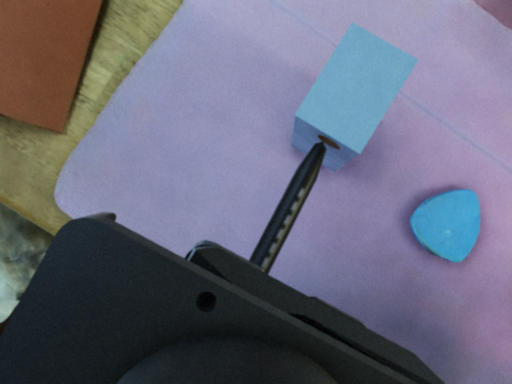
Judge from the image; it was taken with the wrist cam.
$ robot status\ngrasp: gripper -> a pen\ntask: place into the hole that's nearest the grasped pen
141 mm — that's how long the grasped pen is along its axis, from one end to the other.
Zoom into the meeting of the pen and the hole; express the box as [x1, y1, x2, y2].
[250, 110, 380, 240]
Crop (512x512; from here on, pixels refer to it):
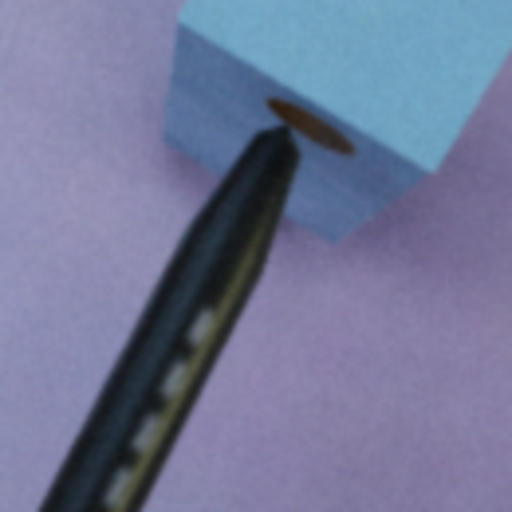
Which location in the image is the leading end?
(288, 123)
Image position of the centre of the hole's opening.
(310, 126)
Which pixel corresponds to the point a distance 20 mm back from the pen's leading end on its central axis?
(211, 274)
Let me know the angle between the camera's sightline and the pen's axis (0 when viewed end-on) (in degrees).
74
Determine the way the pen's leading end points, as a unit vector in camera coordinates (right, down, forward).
[0.46, -0.88, 0.09]
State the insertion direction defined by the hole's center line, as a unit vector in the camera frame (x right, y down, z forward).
[0.53, -0.85, 0.01]
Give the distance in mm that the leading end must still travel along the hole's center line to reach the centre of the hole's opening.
1.4 mm
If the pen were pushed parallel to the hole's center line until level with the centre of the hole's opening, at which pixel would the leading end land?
(295, 113)
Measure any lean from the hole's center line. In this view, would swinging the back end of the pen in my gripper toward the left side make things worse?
No
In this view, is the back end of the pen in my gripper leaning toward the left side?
No
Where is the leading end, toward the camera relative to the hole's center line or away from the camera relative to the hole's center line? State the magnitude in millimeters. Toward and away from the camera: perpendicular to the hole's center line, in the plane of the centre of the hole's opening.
Can't tell exactly from this view: somewhere between 9.0 mm toward and 1.0 mm away. A closer look or another angle would help.
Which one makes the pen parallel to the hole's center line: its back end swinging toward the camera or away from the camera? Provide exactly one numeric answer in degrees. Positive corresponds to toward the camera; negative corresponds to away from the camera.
-4
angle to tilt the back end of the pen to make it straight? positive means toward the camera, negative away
-4°
